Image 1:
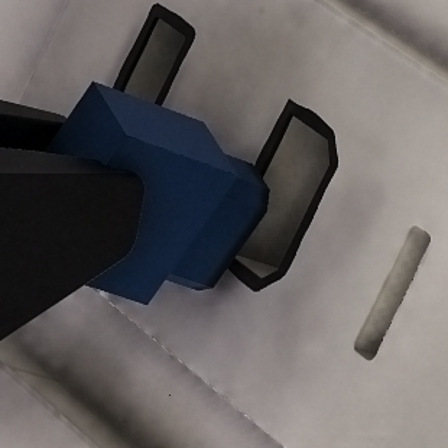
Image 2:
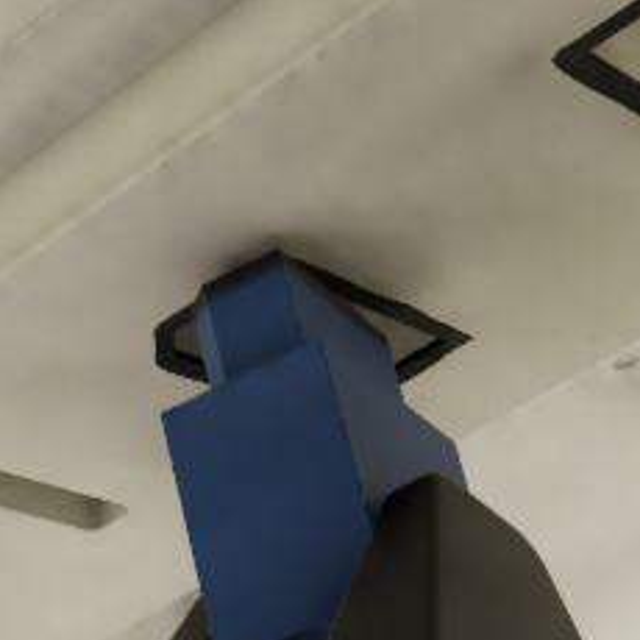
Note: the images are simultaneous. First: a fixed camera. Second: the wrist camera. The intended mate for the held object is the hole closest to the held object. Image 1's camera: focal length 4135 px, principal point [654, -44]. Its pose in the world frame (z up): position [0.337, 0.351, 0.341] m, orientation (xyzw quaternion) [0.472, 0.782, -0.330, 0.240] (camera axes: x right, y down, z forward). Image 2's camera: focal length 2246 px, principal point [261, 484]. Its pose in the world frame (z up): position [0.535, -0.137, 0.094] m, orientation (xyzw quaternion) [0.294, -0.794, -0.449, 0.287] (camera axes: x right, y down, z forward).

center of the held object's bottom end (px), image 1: [228, 231]
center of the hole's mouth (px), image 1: [279, 199]
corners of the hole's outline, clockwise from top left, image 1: [289, 112], [338, 146], [269, 287], [222, 250]
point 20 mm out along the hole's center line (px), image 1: [158, 158]
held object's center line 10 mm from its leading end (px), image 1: [168, 210]
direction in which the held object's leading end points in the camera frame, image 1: [0.69, 0.31, 0.65]
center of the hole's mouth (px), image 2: [302, 344]
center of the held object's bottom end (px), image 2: [285, 318]
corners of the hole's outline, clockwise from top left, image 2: [149, 348], [272, 267], [448, 341], [329, 412]
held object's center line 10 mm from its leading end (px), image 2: [318, 444]
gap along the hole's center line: 2 mm
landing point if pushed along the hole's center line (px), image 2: [279, 293]
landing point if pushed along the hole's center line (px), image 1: [240, 235]

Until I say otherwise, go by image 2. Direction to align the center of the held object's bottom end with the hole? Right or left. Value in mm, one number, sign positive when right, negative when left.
+1

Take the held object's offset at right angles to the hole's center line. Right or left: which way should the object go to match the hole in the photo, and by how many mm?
Right, 1 mm

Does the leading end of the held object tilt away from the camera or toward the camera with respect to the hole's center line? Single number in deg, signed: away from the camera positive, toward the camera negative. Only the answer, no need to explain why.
+0.2

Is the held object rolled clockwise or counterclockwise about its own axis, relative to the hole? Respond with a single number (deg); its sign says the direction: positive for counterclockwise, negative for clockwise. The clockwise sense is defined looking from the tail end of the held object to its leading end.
-13.7

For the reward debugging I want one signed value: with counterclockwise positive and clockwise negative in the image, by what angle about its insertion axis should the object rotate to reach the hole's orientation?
13.7°

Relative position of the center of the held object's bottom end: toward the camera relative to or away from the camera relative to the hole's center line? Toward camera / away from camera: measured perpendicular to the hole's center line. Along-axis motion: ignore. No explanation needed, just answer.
toward

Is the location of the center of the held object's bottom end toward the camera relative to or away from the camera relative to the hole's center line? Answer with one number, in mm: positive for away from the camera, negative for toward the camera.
-8

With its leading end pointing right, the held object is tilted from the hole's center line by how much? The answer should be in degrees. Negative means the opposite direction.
-1.4

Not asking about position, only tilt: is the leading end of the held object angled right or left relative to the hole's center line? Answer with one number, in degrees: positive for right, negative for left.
-1.4

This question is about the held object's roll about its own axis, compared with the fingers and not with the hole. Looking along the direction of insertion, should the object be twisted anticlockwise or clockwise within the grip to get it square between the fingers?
anticlockwise

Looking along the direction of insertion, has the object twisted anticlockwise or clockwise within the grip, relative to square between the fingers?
clockwise

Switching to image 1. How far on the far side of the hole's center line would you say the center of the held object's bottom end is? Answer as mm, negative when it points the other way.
+5

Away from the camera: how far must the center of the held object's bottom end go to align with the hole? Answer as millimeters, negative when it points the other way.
-5
